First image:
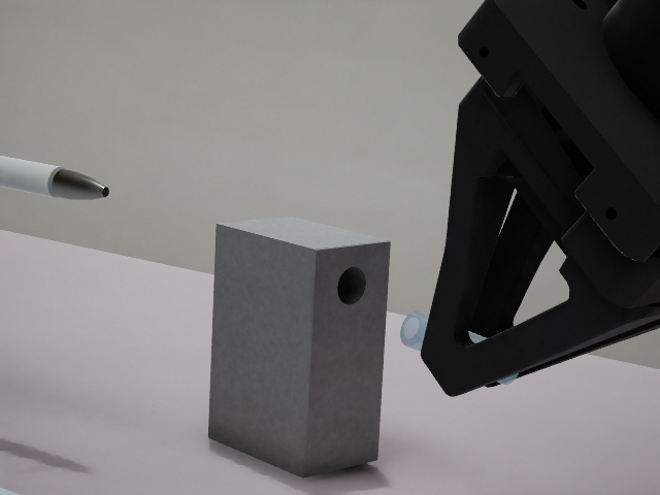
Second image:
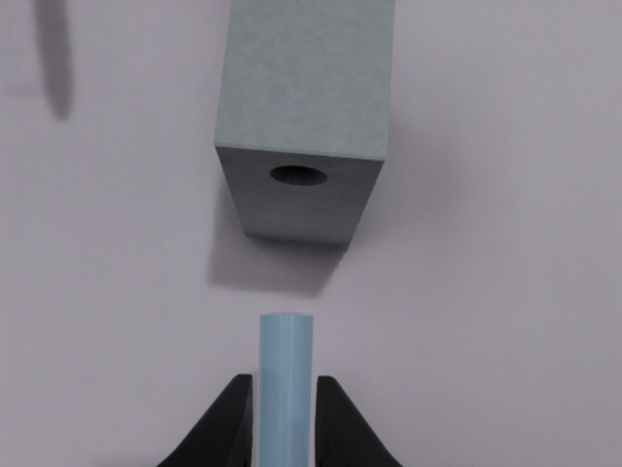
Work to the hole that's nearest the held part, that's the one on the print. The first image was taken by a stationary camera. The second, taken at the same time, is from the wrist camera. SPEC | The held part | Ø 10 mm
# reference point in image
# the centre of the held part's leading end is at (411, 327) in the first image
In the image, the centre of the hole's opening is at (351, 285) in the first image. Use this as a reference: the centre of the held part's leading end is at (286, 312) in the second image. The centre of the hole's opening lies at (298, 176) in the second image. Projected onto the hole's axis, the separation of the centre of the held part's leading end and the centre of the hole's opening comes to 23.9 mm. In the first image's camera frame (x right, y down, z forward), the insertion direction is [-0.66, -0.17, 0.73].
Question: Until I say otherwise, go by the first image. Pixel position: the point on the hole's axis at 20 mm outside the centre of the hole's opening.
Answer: (402, 300)

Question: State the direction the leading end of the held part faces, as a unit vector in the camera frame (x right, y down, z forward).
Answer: [-0.71, -0.26, 0.66]

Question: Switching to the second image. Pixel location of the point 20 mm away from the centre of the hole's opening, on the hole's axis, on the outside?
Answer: (288, 285)

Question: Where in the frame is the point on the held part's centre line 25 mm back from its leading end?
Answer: (283, 455)

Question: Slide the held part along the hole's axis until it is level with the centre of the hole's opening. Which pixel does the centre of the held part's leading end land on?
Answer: (298, 187)

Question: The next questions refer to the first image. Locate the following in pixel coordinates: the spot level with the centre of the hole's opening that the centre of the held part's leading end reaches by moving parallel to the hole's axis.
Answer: (350, 309)

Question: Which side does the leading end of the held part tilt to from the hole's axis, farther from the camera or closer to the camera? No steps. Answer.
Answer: closer

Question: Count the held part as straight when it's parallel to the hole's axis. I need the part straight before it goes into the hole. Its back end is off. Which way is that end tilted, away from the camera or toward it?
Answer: Away from the camera.

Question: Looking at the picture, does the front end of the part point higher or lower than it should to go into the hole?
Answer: higher

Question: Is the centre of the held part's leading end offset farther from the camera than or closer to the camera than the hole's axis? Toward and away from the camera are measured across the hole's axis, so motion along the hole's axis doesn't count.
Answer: farther
